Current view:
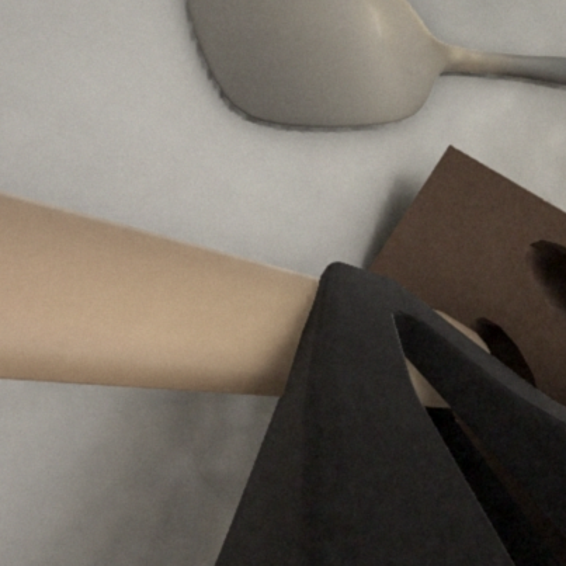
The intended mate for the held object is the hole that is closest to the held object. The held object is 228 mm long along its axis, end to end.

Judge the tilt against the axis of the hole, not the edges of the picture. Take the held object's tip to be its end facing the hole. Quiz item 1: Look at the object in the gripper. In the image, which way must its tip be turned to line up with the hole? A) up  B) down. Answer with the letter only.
A
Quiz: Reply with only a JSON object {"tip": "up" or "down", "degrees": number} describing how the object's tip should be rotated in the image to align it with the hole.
{"tip": "up", "degrees": 2}
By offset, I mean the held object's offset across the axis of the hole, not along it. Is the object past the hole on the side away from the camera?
Yes
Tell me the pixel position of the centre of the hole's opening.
[500, 365]
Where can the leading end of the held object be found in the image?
[476, 359]
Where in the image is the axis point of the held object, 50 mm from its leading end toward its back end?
[228, 314]
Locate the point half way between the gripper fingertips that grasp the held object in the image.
[352, 298]
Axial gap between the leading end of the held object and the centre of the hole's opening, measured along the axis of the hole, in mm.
6.6 mm
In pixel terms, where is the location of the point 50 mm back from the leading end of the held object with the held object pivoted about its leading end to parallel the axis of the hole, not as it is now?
[225, 325]
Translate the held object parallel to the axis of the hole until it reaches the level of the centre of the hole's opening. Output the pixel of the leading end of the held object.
[493, 361]
